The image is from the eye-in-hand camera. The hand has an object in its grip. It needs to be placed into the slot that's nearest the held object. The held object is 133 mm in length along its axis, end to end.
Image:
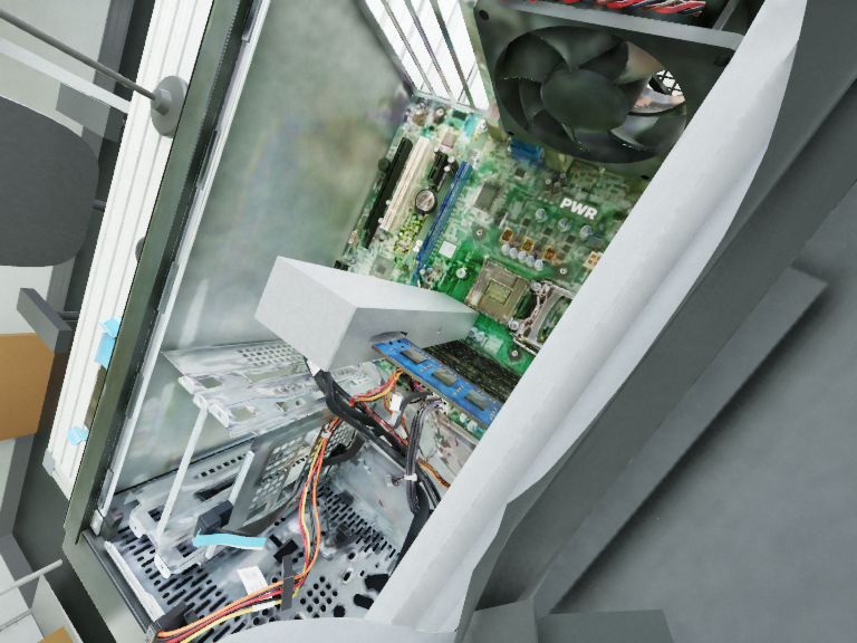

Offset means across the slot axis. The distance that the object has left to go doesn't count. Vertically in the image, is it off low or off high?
Low

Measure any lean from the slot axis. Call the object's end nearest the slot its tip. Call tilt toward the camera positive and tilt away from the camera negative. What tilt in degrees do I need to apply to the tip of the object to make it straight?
-3°

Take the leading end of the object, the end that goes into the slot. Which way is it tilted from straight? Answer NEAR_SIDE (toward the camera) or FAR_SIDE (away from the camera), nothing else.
NEAR_SIDE
